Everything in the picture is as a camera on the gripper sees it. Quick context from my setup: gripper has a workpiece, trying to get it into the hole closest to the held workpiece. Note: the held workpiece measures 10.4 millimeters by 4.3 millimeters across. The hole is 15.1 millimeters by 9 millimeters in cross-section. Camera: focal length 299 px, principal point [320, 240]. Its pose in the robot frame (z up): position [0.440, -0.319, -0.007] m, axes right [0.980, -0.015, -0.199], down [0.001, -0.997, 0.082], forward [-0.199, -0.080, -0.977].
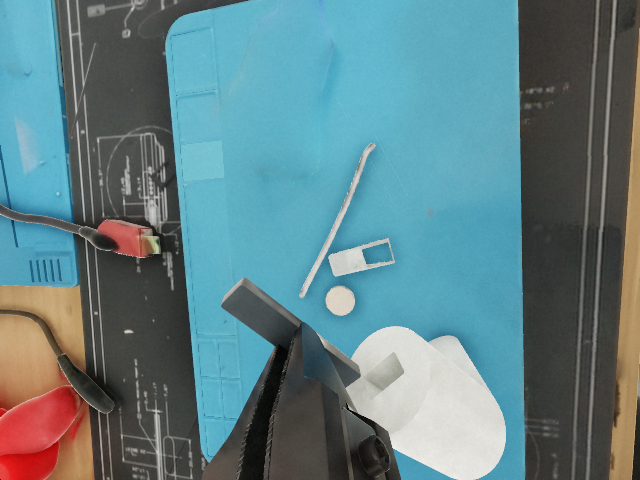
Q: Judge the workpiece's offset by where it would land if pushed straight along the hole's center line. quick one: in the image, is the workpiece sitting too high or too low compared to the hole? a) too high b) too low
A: b

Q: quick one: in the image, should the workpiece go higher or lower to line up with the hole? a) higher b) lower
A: a

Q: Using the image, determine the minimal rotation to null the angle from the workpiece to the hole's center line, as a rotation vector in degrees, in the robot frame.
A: [4, 3, 2]

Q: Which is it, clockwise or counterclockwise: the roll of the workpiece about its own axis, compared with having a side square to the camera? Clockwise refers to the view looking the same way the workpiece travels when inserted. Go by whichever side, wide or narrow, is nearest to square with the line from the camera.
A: Clockwise

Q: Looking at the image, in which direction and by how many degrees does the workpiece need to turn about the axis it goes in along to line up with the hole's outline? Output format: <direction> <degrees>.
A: counterclockwise 4

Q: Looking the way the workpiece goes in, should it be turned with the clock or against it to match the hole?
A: Against it

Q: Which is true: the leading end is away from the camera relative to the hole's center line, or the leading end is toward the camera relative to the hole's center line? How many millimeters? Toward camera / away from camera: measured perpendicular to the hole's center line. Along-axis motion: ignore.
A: 5 mm away

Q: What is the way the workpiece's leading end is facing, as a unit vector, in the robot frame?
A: [0.61, -0.68, -0.41]

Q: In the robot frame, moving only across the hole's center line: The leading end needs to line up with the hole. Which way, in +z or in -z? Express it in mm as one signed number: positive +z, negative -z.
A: +1

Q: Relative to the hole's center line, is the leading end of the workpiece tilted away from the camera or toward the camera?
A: Toward

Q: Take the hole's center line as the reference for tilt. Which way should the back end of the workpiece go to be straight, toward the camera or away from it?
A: Toward the camera, by 3°.
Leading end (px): [349, 379]
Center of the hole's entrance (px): [382, 375]
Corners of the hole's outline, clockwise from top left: [362, 377], [394, 350], [405, 372], [370, 400]
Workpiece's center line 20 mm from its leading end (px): [306, 347]
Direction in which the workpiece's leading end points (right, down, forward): [0.69, 0.64, 0.33]
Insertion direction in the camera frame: [0.71, 0.59, 0.40]
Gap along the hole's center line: 7 mm
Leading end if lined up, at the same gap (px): [368, 366]
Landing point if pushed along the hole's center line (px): [364, 388]
